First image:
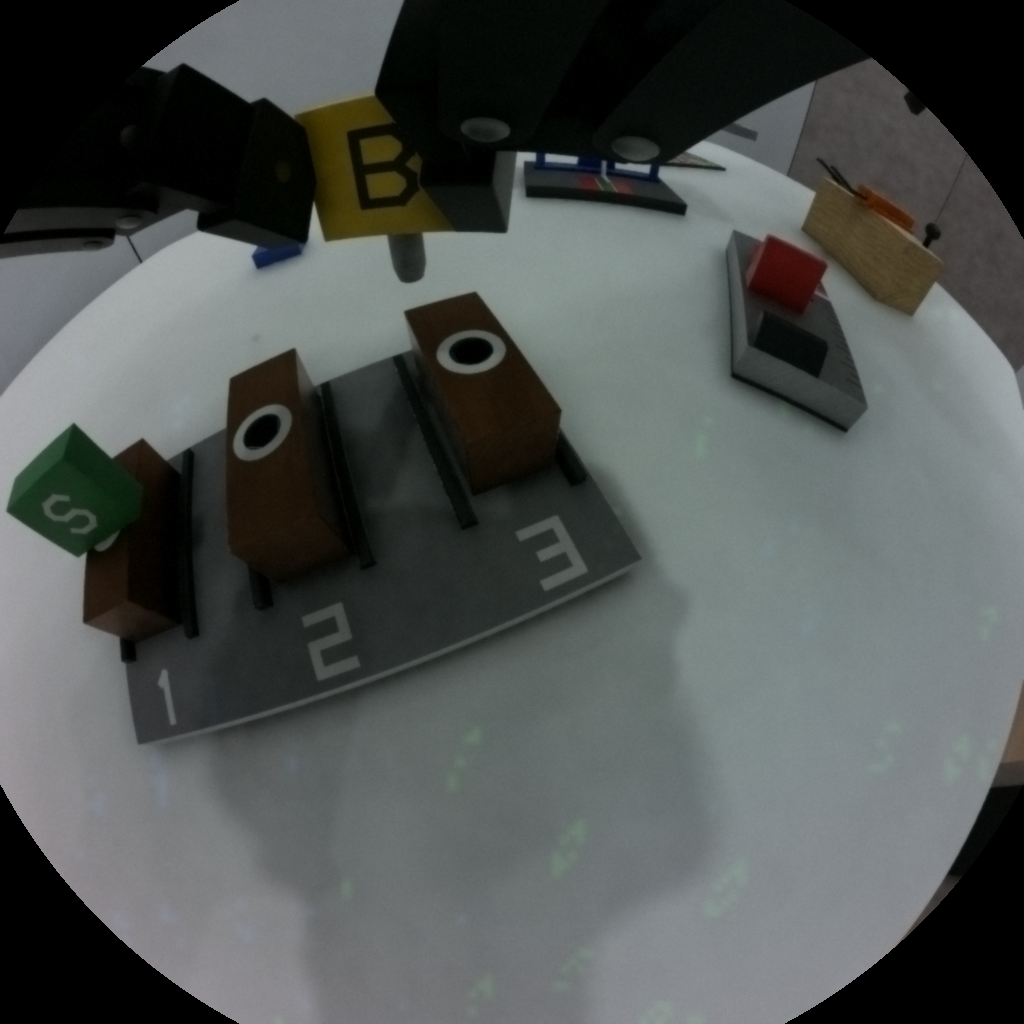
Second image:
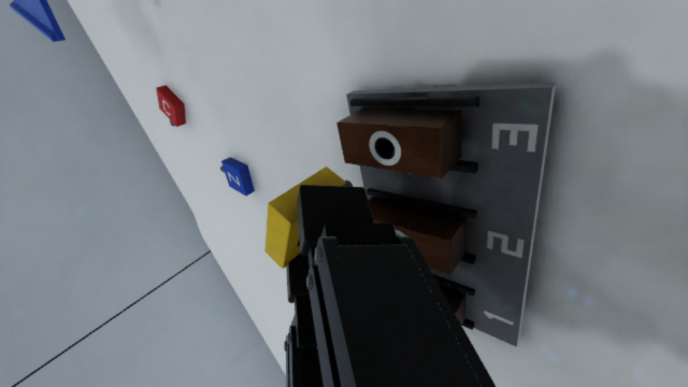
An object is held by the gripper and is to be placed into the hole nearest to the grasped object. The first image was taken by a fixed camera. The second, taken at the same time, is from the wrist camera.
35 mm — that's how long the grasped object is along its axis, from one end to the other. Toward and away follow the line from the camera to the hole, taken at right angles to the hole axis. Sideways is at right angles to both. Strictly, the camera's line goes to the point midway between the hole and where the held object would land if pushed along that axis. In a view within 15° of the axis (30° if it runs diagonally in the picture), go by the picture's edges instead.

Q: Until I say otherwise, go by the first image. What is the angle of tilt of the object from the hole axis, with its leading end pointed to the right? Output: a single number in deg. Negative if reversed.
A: -1
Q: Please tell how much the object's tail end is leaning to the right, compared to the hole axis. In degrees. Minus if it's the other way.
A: 1
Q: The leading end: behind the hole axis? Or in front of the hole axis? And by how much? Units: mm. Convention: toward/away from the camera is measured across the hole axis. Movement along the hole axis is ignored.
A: Behind, 4.5 mm
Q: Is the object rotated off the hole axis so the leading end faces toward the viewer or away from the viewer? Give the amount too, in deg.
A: Toward, 1°
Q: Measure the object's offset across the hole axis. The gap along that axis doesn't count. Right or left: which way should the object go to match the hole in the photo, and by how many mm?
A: Right, 9.3 mm
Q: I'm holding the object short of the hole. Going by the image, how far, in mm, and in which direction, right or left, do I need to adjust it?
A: 9.3 mm, right
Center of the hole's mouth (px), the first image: [471, 350]
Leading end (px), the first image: [411, 278]
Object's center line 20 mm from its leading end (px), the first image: [396, 177]
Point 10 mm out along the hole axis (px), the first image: [467, 310]
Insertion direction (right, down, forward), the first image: [0.00, 0.46, 0.89]
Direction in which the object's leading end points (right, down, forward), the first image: [-0.01, 0.47, 0.88]
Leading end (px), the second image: [348, 185]
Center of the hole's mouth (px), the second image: [384, 148]
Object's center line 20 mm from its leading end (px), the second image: [310, 213]
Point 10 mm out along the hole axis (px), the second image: [369, 159]
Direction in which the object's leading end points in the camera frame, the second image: [0.63, -0.47, 0.62]
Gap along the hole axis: 16.5 mm
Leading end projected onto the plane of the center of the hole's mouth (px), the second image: [373, 165]
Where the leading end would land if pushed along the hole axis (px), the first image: [424, 344]
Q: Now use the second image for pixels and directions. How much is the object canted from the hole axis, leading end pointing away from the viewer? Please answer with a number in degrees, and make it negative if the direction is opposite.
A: 0
